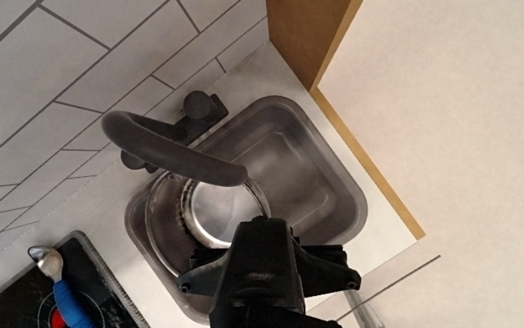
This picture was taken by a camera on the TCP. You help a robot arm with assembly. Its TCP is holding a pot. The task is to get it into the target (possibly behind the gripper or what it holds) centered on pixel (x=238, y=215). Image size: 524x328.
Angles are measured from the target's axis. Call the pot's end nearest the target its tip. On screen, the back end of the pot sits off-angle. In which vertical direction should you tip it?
Up

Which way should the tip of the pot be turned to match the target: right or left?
Left

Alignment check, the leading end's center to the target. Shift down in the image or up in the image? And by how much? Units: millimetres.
Down, 10 mm

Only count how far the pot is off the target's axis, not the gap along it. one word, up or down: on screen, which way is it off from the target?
up

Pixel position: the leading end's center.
(226, 209)

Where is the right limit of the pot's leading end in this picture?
(265, 212)

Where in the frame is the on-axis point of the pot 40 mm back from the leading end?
(207, 228)

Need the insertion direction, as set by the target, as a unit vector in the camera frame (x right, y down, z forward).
[0.09, -0.04, 1.00]

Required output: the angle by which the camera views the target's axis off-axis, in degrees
20 deg

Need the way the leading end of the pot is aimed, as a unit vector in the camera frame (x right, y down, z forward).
[0.24, -0.21, 0.95]

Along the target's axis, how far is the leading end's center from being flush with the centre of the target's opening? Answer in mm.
Can't tell exactly from this far: roughly 0 to 24 mm. A closer look would settle it.

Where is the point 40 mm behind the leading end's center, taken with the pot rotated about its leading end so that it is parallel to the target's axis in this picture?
(213, 221)

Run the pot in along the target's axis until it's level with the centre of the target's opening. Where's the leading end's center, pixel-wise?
(228, 206)
